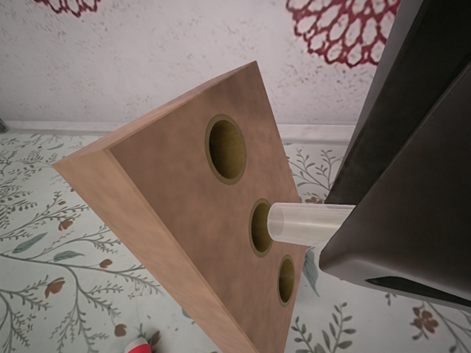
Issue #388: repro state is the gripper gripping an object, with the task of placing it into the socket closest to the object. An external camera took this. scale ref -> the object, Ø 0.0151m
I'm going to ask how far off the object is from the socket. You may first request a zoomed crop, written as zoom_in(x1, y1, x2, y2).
zoom_in(220, 160, 350, 290)
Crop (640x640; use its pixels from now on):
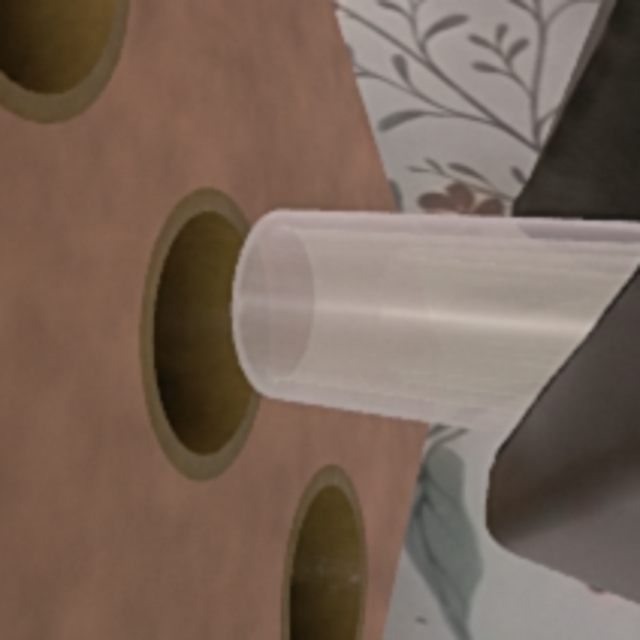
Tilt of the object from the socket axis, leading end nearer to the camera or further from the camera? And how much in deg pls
Further, 5.5 deg
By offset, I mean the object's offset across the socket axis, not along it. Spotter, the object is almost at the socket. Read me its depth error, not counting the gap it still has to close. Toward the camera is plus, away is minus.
-8 mm
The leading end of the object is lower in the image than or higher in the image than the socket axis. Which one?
Higher
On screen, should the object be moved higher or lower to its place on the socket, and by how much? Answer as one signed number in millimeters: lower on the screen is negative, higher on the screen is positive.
-2 mm
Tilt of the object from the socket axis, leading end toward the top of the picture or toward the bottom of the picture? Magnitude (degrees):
Up, 2.3 deg
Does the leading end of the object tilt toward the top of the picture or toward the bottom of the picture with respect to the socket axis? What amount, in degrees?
Up, 2.3 deg
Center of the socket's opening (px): (211, 330)
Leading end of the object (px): (278, 302)
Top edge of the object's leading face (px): (283, 210)
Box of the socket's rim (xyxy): [152, 211, 260, 455]
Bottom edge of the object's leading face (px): (274, 397)
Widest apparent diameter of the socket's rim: 244 px
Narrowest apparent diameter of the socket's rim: 108 px
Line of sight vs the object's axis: 61.4 deg
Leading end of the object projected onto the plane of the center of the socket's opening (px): (254, 301)
